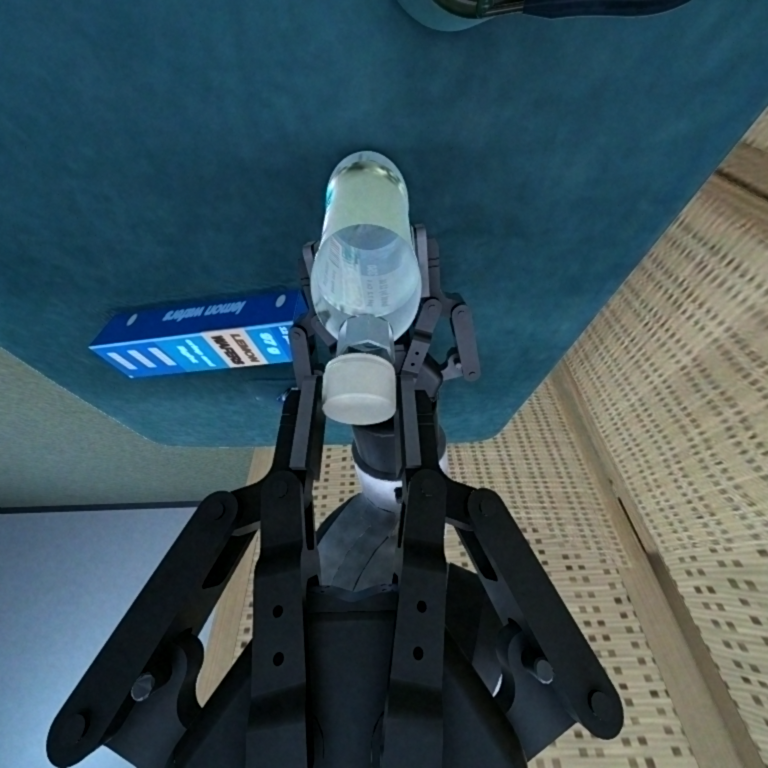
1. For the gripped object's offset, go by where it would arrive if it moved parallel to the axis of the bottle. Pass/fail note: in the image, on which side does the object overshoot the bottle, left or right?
Left

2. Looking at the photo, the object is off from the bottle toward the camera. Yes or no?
No

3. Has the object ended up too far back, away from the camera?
Yes

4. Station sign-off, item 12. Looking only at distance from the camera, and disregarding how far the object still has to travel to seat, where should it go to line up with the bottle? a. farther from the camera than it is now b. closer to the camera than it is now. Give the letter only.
b

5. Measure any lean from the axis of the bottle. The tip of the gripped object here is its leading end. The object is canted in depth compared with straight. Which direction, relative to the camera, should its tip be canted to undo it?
Away from the camera
